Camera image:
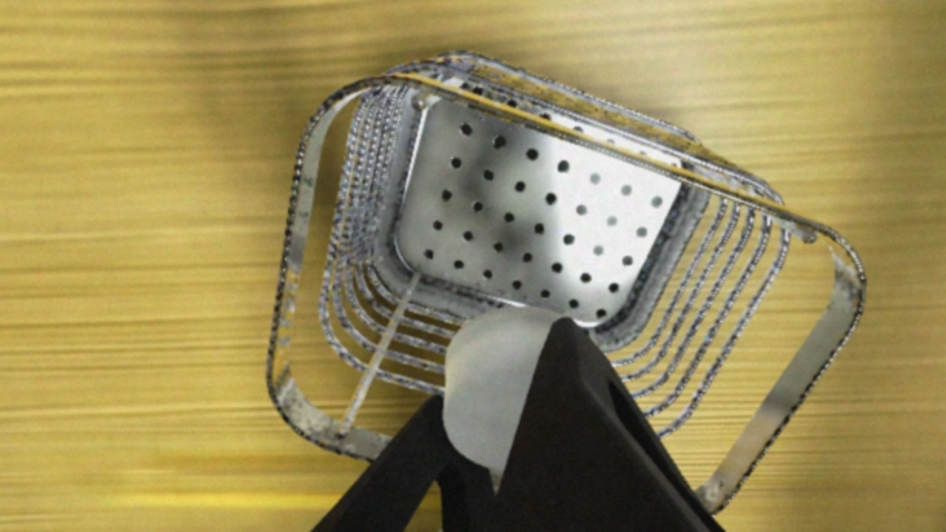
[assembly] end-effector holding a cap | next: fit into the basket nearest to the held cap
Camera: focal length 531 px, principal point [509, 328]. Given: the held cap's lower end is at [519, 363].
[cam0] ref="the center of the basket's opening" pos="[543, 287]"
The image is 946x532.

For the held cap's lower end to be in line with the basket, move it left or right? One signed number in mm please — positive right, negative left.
5.9
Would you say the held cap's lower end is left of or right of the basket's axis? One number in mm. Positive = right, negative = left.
-5.9
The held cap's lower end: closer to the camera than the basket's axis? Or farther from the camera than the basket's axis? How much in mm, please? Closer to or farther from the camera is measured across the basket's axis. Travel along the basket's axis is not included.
Farther, 9.2 mm
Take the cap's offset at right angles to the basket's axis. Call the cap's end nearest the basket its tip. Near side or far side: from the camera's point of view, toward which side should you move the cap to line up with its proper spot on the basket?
Near side
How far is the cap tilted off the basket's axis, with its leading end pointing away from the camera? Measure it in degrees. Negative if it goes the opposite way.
-9.8
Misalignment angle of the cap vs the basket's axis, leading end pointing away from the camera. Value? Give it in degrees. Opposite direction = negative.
-9.8
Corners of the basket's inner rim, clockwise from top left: [373, 47], [812, 206], [661, 454], [316, 356]
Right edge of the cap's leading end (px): [592, 360]
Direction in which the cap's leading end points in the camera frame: [-0.01, -0.61, 0.79]
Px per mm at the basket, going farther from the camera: 3.8
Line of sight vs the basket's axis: 23.5 degrees
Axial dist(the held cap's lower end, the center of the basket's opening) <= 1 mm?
No
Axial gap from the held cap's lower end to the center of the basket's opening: 19.6 mm
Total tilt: 10.0 degrees
